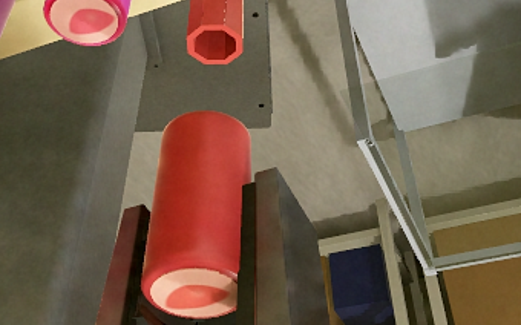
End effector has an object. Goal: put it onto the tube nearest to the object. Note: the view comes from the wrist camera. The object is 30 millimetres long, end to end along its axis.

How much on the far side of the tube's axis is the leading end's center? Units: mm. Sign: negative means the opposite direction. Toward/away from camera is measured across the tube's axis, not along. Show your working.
Leading end at (206, 139), tube at (214, 45)
Gap along the axis ≈ 25.0 mm
Pushed straight on, it lands at (212, 46)
Its miss has a component of 1.5 px farther from the camera
Scale that way ≈ 3.22 px/mm
Offset = 1.5 / 3.22 = 0.5 mm
Answer: +0.5
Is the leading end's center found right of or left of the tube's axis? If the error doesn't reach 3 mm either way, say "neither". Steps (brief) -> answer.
Leading end at (206, 139), tube at (214, 45)
Gap along the axis ≈ 25.0 mm
Pushed straight on, it lands at (212, 46)
Its miss has a component of 2.1 px left
Scale that way ≈ 4.55 px/mm
Offset = 2.1 / 4.55 = 0.5 mm
Answer: neither
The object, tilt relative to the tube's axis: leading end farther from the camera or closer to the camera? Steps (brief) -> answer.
Leading end at (206, 139)
30 mm back along its center line: (196, 292)
If it were straight, that would be at (196, 299)
The difference has a component of 6.3 px closer to the camera
At about 2.91 px/mm, that's 6.3 / 2.91 = 2.2 mm
Its back end leans asin(2.2 / 30) = 4° that way, so its leading end points farther from the camera
Answer: Farther
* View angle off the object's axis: 49°
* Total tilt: 4°
